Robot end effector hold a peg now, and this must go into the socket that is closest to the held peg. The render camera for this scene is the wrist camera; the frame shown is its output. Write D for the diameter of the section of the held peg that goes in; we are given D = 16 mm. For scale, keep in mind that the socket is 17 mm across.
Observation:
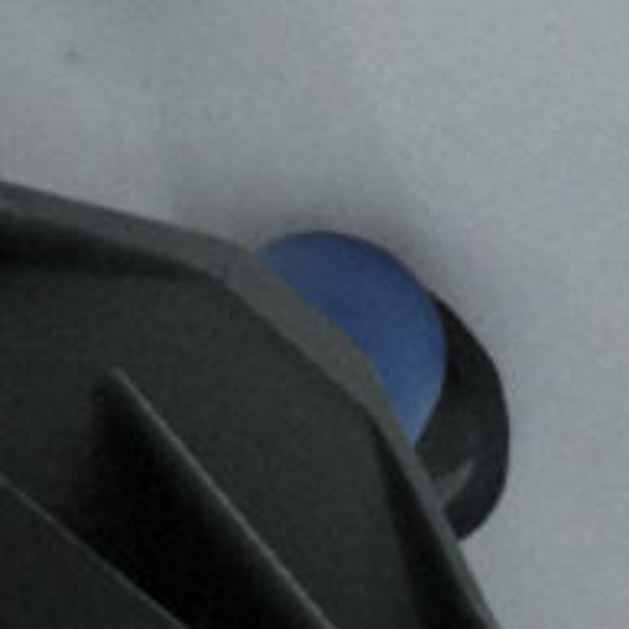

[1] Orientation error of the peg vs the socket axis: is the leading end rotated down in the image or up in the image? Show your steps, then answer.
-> Leading end at (328, 344)
10 mm back along its center line: (297, 389)
If it were straight, that would be at (283, 402)
The difference has a component of 14.7 px up in the image
At about 14.63 px/mm, that's 14.7 / 14.63 = 1.0 mm
Its rear end leans asin(1.0 / 10) = 6° that way, so its leading end points down in the image
So: down

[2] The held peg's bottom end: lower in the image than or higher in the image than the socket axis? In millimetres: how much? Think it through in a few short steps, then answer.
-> Leading end at (328, 344), socket at (353, 415)
Gap along the axis ≈ 2.0 mm
Pushed straight in, it lands at (336, 333)
Its miss has a component of 78.5 px up in the image
Scale that way ≈ 13.64 px/mm
Offset = 78.5 / 13.64 = 5.8 mm
So: higher, 5.8 mm
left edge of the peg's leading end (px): (212, 328)
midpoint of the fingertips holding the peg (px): (158, 401)
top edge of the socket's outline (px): (357, 297)
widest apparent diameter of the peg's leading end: 242 px
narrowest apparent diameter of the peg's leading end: 221 px
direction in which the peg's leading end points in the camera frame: [0.33, -0.11, 0.94]
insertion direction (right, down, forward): [0.41, -0.20, 0.89]
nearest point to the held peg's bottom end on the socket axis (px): (344, 427)
